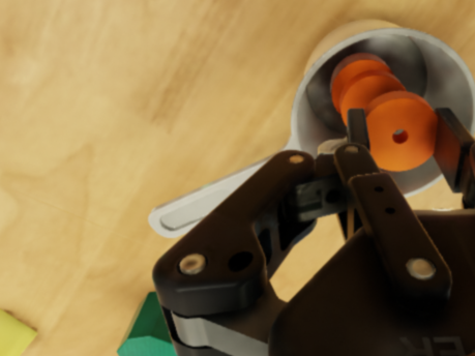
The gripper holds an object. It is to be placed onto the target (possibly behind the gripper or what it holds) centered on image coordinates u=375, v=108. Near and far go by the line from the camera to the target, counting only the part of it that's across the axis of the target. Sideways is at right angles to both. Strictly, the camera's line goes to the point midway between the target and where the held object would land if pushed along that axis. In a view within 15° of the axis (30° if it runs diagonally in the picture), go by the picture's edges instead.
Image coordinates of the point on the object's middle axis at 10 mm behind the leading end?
(400, 136)

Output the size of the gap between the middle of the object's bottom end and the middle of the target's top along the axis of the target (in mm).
22.0 mm

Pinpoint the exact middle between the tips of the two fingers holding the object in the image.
(397, 126)

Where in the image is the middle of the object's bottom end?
(396, 127)

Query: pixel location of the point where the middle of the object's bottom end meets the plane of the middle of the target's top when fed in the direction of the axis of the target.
(387, 109)

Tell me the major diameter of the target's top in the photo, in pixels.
70 px

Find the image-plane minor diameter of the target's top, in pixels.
63 px

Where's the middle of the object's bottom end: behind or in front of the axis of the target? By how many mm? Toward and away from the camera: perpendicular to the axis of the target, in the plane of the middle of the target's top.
Behind, 3.4 mm

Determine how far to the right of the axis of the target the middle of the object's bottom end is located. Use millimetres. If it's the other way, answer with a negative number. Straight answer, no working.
5.2

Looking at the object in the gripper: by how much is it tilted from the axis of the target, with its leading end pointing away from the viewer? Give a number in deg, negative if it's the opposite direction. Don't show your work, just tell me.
2
